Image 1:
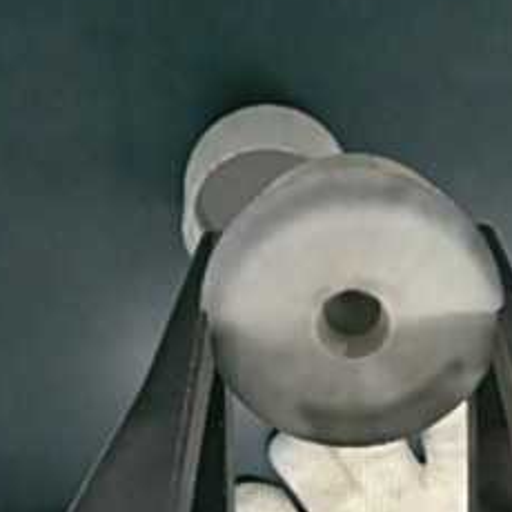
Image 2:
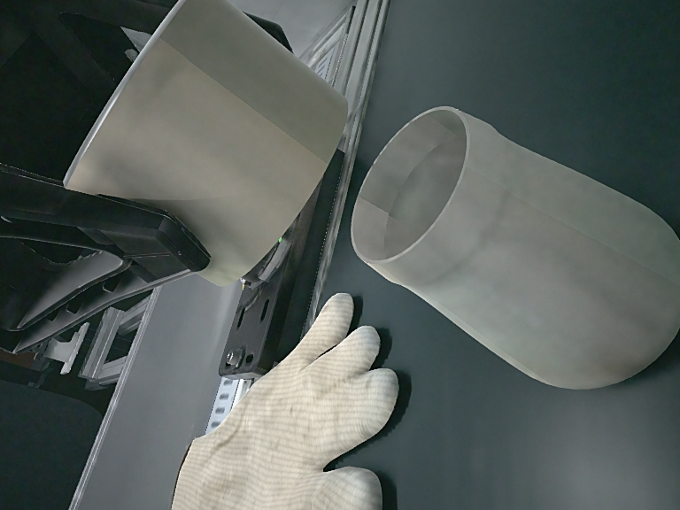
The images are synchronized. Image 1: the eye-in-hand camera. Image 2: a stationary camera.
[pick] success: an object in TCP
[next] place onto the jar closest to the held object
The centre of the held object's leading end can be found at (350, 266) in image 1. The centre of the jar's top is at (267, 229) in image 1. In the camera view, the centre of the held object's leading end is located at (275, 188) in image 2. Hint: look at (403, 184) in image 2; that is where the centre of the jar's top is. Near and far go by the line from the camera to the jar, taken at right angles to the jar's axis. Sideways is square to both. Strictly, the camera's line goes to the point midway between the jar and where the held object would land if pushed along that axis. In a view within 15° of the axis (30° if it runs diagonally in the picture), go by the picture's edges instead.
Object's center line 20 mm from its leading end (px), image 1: (351, 294)
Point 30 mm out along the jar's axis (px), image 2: (309, 127)
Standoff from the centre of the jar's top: 33.0 mm
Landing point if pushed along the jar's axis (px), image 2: (387, 246)
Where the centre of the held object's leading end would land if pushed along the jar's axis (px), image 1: (334, 233)
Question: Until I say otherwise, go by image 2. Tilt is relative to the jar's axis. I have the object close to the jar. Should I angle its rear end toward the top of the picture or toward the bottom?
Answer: Bottom
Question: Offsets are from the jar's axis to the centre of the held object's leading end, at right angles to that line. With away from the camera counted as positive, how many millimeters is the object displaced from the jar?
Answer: -9.1 mm
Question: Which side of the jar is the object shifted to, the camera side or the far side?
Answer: The camera side, 9.1 mm.
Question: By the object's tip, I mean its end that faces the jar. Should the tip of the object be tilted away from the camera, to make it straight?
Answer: Yes
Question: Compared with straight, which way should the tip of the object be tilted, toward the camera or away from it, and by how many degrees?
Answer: Away from the camera, 4°
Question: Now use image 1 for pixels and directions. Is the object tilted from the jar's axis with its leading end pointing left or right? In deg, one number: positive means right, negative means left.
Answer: +7
